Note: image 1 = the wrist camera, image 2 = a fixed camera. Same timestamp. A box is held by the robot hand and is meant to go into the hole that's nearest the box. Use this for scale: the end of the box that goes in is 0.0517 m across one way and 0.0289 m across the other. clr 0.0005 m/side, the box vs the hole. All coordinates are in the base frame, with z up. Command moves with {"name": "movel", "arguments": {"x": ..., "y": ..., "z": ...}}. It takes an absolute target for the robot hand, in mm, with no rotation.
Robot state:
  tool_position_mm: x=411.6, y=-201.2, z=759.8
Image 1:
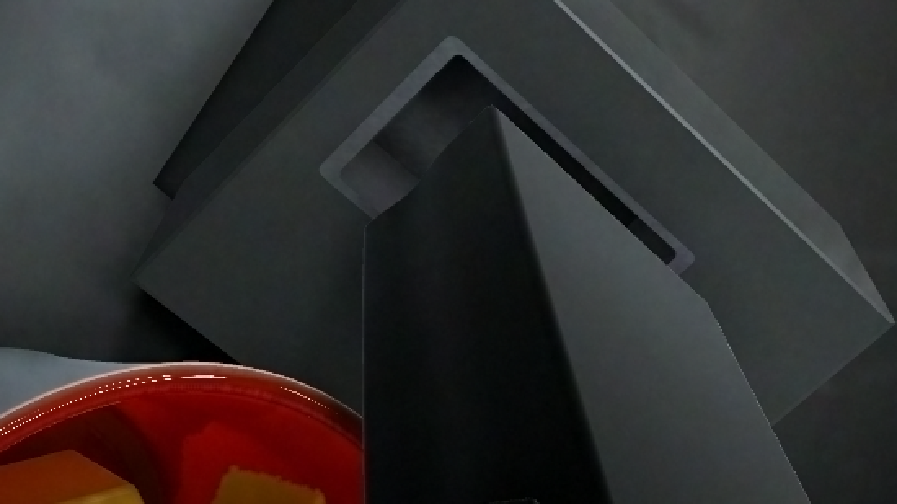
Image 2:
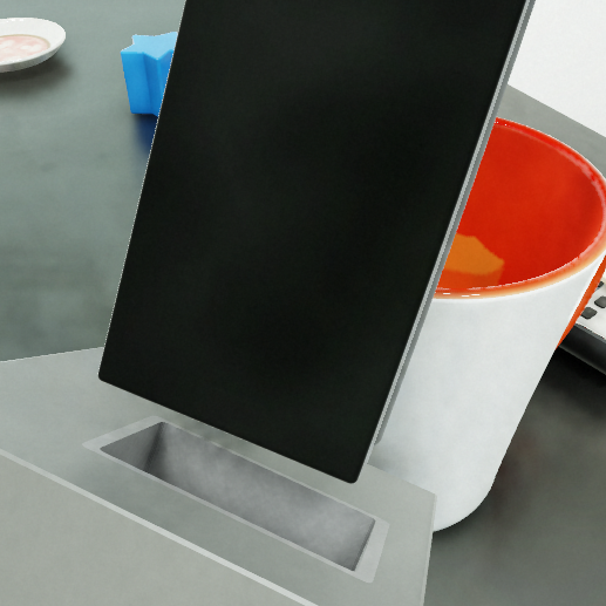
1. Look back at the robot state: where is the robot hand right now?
x=411.6, y=-201.2, z=759.8
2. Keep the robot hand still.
{"name": "movel", "arguments": {"x": 411.6, "y": -201.2, "z": 759.8}}
